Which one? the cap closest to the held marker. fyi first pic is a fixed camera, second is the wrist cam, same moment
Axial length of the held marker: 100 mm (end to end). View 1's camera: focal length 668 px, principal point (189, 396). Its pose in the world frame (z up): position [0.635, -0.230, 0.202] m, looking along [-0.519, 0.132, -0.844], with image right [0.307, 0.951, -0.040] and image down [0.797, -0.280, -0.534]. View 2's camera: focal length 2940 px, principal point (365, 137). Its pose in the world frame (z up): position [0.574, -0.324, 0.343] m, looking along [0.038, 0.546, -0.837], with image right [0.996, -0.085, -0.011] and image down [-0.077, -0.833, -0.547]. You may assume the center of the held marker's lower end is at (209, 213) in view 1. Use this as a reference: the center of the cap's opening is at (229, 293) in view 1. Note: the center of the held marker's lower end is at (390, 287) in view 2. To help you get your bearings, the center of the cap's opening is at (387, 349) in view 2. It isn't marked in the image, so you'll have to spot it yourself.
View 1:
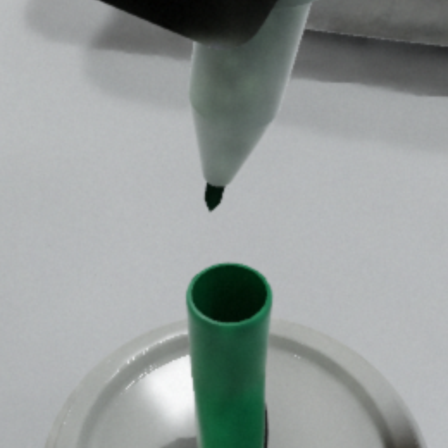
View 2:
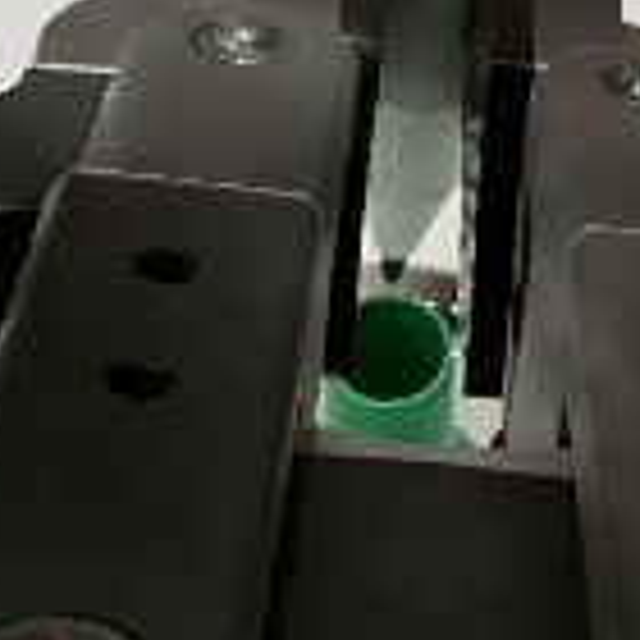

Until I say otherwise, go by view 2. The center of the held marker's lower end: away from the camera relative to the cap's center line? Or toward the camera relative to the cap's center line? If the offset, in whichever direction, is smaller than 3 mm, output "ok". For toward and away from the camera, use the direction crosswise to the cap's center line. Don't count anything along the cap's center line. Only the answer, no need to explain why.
ok
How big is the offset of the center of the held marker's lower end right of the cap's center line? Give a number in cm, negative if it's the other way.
0.02
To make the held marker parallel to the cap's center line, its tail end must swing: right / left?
Left
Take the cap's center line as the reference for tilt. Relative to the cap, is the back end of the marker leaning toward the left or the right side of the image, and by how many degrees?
Toward the right side, 5 degrees
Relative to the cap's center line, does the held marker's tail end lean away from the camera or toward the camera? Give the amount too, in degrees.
Away, 9°
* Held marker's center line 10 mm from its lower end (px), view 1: (226, 134)
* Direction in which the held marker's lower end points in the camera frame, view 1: [-0.13, 0.49, 0.86]
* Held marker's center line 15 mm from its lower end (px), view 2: (406, 154)
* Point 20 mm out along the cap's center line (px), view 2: (386, 217)
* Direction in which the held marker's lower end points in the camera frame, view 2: [-0.07, 0.67, 0.74]
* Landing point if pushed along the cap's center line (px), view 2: (390, 375)
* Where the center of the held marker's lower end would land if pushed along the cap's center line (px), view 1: (211, 298)
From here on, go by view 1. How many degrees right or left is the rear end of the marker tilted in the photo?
10° right.
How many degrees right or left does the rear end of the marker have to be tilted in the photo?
10° left.
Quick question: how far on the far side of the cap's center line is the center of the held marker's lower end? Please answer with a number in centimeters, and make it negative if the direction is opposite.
-0.08
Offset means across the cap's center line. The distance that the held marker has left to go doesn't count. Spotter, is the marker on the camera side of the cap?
Yes
